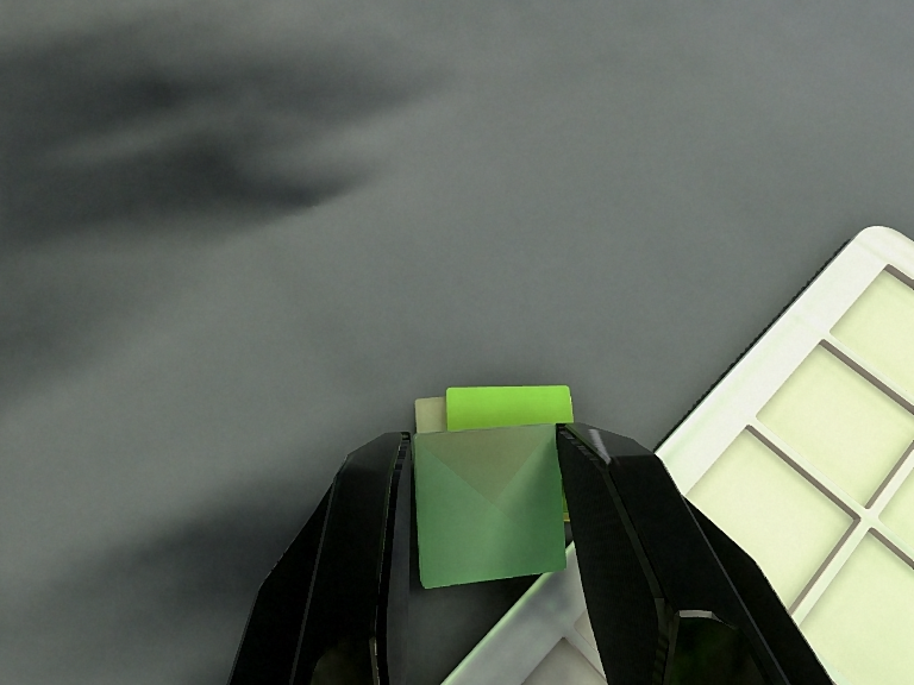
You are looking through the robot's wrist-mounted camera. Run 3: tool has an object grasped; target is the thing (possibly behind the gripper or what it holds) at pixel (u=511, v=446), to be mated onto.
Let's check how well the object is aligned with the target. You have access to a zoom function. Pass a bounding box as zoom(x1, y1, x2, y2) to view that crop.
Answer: zoom(290, 265, 710, 685)
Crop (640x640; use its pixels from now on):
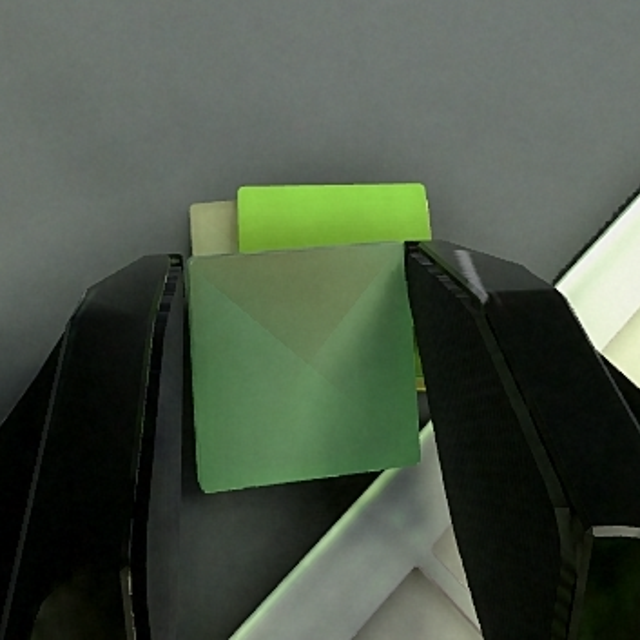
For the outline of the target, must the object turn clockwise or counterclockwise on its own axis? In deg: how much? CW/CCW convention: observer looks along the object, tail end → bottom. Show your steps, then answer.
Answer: Across its bottom, its midline runs from (294, 247) to (307, 470)
Matched to the target, that would run from (302, 247) to (299, 471)
So it's rolled about 4° counterclockwise
Answer: 4 degrees clockwise
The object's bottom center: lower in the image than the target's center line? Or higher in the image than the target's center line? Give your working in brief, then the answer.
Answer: Bottom at (300, 358), target at (336, 276)
Gap along the axis ≈ 8.8 mm
Pushed straight on, it lands at (297, 370)
Its miss has a component of 94.4 px toward the bottom of the picture
Scale that way ≈ 7.57 px/mm
Offset = 94.4 / 7.57 = 12.5 mm
Answer: lower
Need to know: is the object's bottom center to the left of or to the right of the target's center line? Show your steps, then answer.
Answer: Bottom at (300, 358), target at (336, 276)
Gap along the axis ≈ 8.8 mm
Pushed straight on, it lands at (297, 370)
Its miss has a component of 42.5 px left
Scale that way ≈ 7.54 px/mm
Offset = 42.5 / 7.54 = 5.6 mm
Answer: left
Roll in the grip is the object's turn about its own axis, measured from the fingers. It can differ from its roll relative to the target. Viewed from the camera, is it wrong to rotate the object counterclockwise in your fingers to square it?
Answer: Yes
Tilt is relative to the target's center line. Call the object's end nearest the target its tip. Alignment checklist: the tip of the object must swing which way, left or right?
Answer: right
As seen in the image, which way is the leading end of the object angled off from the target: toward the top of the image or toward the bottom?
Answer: top
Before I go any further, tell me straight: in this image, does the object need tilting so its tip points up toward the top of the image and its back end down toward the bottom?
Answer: No
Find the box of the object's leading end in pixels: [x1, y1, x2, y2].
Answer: [185, 239, 412, 484]
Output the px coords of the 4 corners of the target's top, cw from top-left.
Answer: (236, 184), (425, 181), (446, 376), (238, 380)
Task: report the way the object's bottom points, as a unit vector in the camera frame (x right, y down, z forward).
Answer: [-0.20, 0.05, 0.98]
